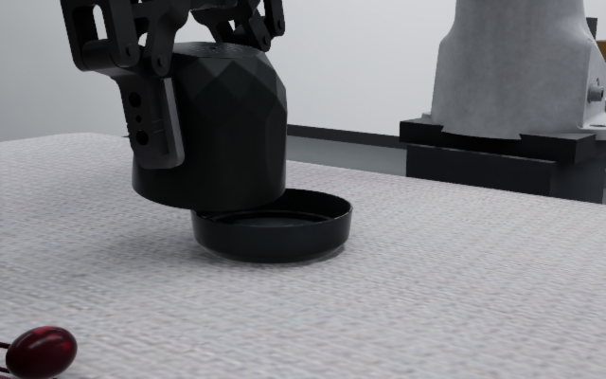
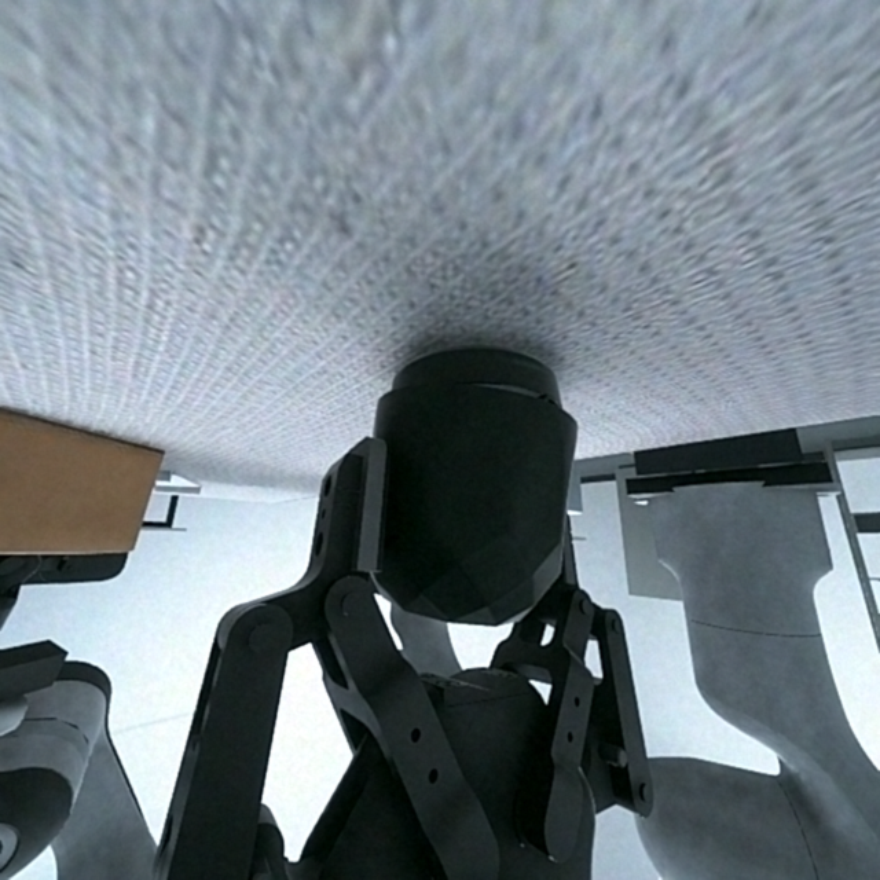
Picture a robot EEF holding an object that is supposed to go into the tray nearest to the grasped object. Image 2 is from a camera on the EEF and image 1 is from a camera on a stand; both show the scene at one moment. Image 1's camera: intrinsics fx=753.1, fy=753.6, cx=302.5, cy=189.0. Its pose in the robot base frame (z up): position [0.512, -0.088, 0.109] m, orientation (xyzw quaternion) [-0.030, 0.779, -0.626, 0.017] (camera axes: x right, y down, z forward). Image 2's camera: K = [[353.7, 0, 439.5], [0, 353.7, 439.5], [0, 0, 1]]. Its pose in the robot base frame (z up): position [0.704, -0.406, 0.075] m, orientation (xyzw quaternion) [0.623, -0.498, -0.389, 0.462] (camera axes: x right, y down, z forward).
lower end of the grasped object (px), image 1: (209, 183)
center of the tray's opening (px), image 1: (271, 205)
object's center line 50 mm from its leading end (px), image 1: (212, 82)
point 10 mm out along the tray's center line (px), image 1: (271, 185)
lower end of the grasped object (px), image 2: (474, 422)
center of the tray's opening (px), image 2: (473, 418)
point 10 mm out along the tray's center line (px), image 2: (473, 439)
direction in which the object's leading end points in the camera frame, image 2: [0.15, -0.96, 0.23]
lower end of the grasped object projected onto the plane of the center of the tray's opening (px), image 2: (474, 393)
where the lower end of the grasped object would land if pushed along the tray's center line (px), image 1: (209, 207)
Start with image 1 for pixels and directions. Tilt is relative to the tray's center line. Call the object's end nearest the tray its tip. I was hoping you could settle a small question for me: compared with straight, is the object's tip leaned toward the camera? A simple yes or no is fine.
No
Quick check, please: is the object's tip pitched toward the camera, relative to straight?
No
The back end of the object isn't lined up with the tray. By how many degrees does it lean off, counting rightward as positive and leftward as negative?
+2.8°
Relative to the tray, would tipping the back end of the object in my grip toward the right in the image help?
No
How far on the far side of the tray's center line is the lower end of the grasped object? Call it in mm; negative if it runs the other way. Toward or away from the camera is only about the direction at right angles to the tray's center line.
-4.0
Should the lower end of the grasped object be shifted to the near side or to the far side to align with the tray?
far side
